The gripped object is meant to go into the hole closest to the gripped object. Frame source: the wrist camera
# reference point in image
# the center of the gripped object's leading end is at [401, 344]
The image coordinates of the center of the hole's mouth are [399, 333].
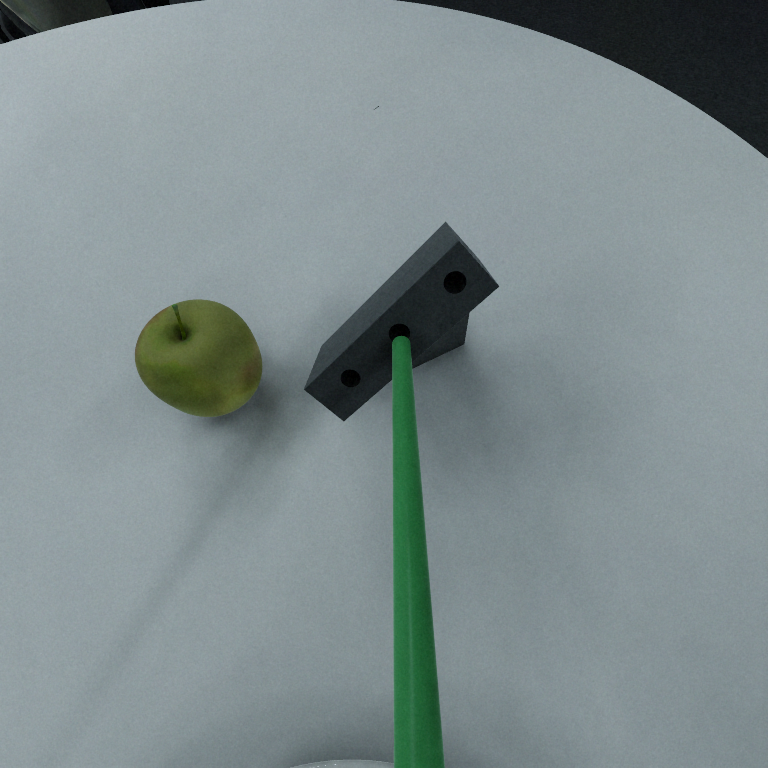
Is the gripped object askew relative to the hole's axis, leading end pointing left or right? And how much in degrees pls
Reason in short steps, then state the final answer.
Leading end at [401, 344]
50 mm back along its center line: [404, 415]
If it were straight, that would be at [401, 405]
The difference has a component of 2.6 px right
At about 3.04 px/mm, that's 2.6 / 3.04 = 0.9 mm
Its tail end leans asin(0.9 / 50) = 1° that way, so its leading end points left
Answer: 1° left
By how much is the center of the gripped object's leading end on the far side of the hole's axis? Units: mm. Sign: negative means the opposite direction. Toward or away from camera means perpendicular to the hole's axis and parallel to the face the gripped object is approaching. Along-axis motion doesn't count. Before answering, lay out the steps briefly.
Leading end at [401, 344], hole at [399, 333]
Gap along the axis ≈ 5.2 mm
Pushed straight in, it lands at [401, 339]
Its miss has a component of 5.7 px farther from the camera
Scale that way ≈ 2.11 px/mm
Offset = 5.7 / 2.11 = 2.7 mm
Answer: 2.7
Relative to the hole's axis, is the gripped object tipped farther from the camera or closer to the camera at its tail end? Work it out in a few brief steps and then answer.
Leading end at [401, 344]
50 mm back along its center line: [404, 415]
If it were straight, that would be at [401, 405]
The difference has a component of 10.0 px farther from the camera
At about 2.56 px/mm, that's 10.0 / 2.56 = 3.9 mm
Its tail end leans asin(3.9 / 50) = 4° that way, so its leading end points closer to the camera
Answer: Farther
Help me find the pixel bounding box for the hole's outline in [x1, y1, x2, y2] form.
[388, 323, 410, 343]
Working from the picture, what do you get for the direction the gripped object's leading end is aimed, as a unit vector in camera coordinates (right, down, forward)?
[0.01, -0.55, 0.83]
